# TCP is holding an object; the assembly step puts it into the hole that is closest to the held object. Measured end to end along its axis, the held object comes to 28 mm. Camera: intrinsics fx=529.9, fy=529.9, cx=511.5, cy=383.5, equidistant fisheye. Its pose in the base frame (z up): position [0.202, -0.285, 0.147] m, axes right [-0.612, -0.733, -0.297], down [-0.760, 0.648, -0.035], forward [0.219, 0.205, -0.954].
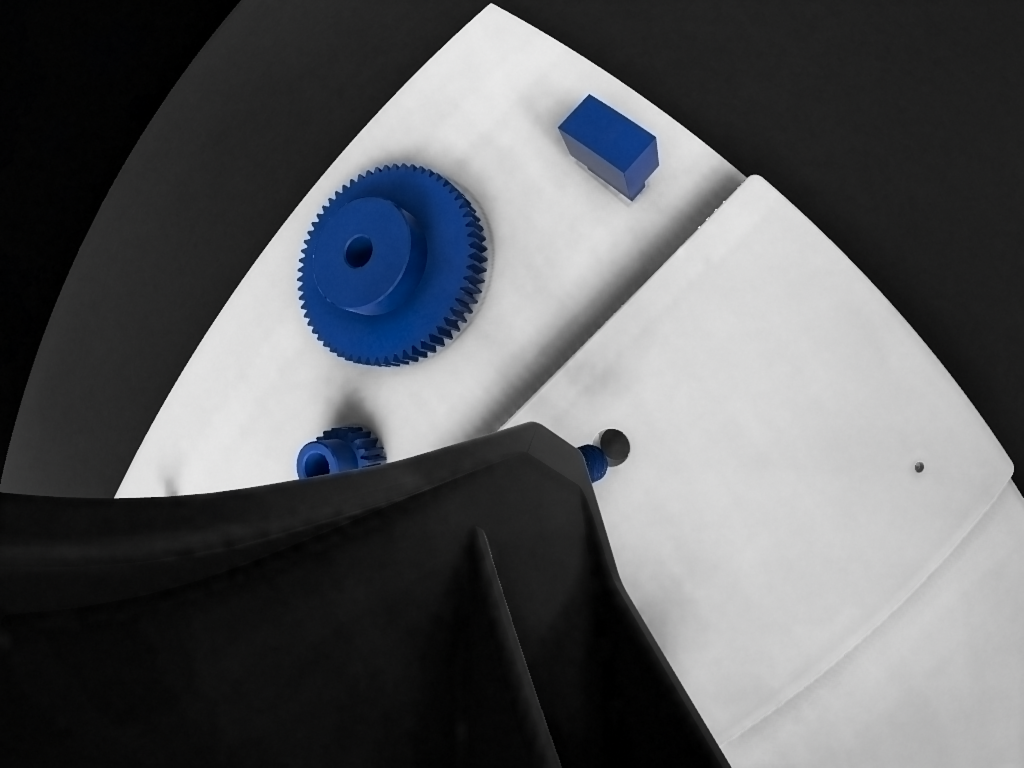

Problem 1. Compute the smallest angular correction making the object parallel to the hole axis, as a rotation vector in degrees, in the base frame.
[12, -6, 0]

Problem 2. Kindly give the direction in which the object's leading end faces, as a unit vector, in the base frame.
[-0.11, -0.21, -0.97]

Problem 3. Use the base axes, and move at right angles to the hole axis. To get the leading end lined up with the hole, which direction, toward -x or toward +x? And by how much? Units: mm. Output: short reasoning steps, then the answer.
Move to the right ≈ 2.7 mm, along [-0.64, -0.77, 0.00]
Move toward the bottom of the picture ≈ -2.1 mm, along [-0.77, 0.64, 0.00]
x: 2.7 × -0.64 + -2.1 × -0.77 = -0.1 mm
Final answer: -x, 0.1 mm

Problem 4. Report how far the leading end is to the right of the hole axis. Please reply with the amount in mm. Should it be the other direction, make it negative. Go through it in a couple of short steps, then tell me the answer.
Leading end at [590, 463], hole at [610, 447]
Gap along the axis ≈ 15.0 mm
Pushed straight in, it lands at [599, 456]
Its miss has a component of 11.1 px to the left
Scale that way ≈ 4.13 px/mm
Offset = 11.1 / 4.13 = 2.7 mm
Final answer: -2.7

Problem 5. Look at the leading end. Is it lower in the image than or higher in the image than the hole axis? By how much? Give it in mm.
Lower, 2.1 mm
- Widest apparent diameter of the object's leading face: 38 px
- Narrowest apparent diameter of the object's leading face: 35 px
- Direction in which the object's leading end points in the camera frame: [0.51, -0.02, 0.86]
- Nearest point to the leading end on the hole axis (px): [602, 453]
